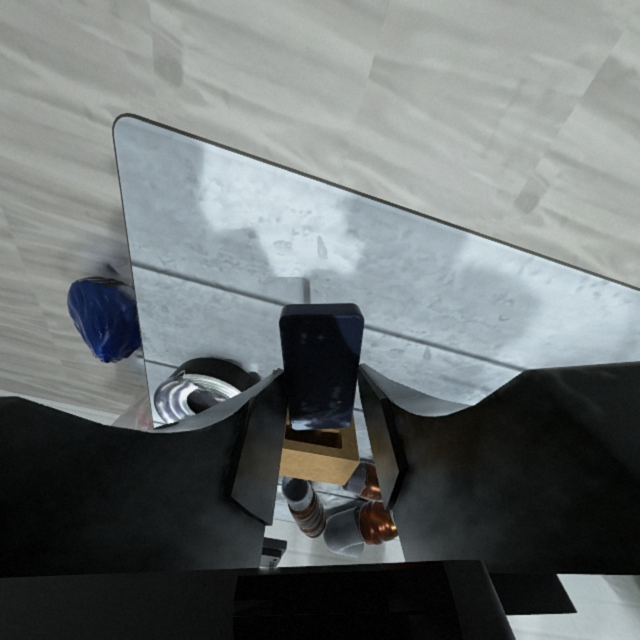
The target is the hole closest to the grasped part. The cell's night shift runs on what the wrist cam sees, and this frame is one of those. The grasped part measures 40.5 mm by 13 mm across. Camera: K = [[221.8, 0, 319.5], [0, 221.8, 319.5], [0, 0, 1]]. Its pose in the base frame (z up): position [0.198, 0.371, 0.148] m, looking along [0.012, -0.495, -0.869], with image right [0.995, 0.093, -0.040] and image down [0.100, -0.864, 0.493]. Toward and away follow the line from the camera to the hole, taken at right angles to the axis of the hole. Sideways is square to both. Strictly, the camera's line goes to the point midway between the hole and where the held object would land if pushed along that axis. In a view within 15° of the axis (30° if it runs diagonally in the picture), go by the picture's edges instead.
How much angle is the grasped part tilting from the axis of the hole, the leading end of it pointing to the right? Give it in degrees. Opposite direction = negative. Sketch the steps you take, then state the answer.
Leading end at (320, 421)
50 mm back along its center line: (321, 365)
If it were straight, that would be at (344, 367)
The difference has a component of 21.8 px to the left
At about 1.78 px/mm, that's 21.8 / 1.78 = 12.2 mm
Its tail end leans asin(12.2 / 50) = 14° that way, so its leading end points to the right
Answer: 14

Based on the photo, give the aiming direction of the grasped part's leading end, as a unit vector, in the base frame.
[0.09, -1.00, -0.02]

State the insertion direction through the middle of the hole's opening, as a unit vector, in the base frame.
[-0.18, -0.98, 0.00]

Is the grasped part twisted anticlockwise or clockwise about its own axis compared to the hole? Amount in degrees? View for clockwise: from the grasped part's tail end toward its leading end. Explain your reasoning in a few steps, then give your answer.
Across its leading end, its midline runs from (292, 422) to (348, 420)
Matched to the hole, that would run from (292, 420) to (348, 421)
So it's rolled about 3° anticlockwise
Answer: 3 degrees anticlockwise

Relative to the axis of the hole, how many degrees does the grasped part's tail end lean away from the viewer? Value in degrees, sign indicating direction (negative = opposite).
-6

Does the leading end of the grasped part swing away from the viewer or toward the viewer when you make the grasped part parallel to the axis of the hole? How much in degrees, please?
6 degrees toward

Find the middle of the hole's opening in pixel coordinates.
(314, 434)

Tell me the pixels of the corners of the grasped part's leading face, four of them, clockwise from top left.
(293, 413), (346, 412), (349, 429), (292, 431)

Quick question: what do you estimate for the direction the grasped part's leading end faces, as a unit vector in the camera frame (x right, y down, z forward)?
[0.00, 0.86, 0.51]

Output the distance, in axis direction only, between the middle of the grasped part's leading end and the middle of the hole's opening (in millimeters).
15.5

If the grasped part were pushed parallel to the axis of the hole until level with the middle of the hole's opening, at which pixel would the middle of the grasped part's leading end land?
(314, 434)
